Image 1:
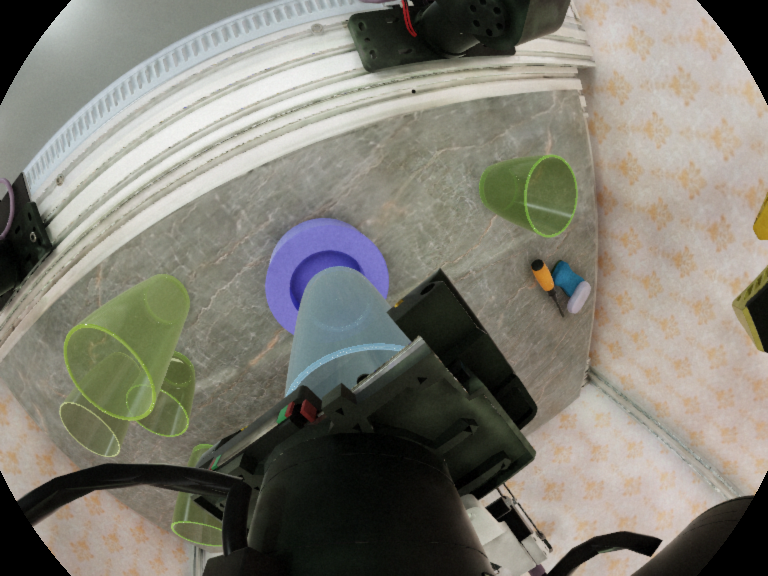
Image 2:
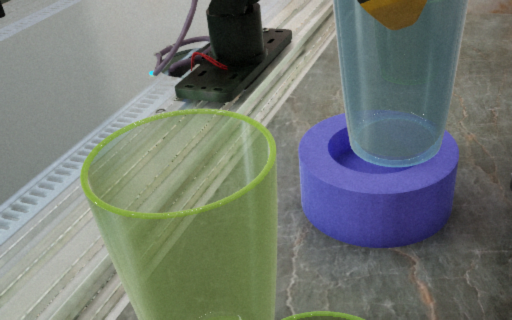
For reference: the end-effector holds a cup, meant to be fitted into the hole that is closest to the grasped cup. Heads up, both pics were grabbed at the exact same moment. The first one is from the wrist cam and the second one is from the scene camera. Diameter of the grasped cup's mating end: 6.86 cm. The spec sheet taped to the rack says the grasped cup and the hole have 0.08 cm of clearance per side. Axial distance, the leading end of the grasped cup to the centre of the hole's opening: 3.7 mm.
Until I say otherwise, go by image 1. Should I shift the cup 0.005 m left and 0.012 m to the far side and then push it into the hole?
No. That move goes the wrong way. Tilt the cup's back end 3° right, pivoting on its leading end. Shift the cup 0.005 m left and 0.012 m to the near side. Then guide it straight in.
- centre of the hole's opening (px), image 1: [328, 288]
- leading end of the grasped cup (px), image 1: [338, 299]
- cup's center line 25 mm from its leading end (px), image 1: [341, 312]
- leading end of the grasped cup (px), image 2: [394, 141]
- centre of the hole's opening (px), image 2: [376, 146]
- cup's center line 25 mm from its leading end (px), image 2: [395, 111]
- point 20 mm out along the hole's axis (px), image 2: [377, 122]
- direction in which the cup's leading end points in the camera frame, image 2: [0.12, 0.80, 0.58]
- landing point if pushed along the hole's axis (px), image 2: [394, 145]
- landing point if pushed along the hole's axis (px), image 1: [337, 298]

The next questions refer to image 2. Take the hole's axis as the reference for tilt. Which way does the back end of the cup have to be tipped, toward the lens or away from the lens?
Away from the lens
